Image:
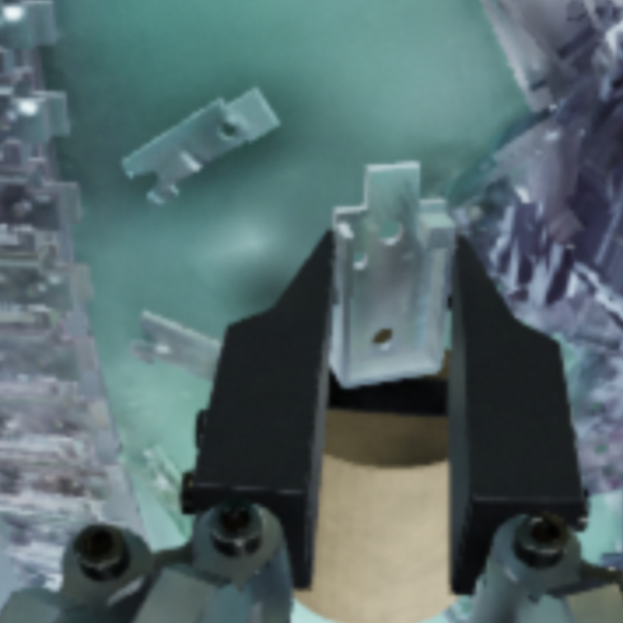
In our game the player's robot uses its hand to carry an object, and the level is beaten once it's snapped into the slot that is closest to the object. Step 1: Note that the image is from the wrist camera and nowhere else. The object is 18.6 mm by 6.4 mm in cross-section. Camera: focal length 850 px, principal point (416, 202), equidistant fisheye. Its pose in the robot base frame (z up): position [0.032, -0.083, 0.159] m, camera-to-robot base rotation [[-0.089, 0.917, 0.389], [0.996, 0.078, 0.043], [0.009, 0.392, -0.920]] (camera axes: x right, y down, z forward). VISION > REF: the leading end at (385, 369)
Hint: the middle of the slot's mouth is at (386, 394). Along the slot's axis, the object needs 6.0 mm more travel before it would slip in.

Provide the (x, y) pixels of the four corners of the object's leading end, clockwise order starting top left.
(329, 367), (428, 351), (441, 372), (340, 388)
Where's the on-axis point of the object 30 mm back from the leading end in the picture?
(395, 217)
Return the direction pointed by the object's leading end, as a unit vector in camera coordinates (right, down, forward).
[-0.07, 0.90, 0.43]
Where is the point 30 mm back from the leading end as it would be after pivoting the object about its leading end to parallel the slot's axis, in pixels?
(399, 214)
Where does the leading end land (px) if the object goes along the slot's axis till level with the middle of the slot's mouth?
(383, 397)
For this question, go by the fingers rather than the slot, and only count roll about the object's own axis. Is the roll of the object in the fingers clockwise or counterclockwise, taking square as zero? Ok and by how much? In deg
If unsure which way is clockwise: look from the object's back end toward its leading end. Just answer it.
counterclockwise, 20°
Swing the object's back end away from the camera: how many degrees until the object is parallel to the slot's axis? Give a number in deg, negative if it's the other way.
2
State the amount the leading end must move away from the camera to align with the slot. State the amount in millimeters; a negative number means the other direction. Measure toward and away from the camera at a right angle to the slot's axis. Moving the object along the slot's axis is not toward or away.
1
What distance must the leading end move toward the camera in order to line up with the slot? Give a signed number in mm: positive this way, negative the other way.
-1
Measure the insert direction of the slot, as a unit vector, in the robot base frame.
[1.00, 0.00, 0.00]
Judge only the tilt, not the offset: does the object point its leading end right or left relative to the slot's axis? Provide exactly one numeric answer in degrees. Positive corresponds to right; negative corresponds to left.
1
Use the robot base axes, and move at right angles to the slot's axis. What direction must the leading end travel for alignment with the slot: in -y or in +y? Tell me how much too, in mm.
0 mm
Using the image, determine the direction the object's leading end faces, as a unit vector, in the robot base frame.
[1.00, 0.02, -0.04]
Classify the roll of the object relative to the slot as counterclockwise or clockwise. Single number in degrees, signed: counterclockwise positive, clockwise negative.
20
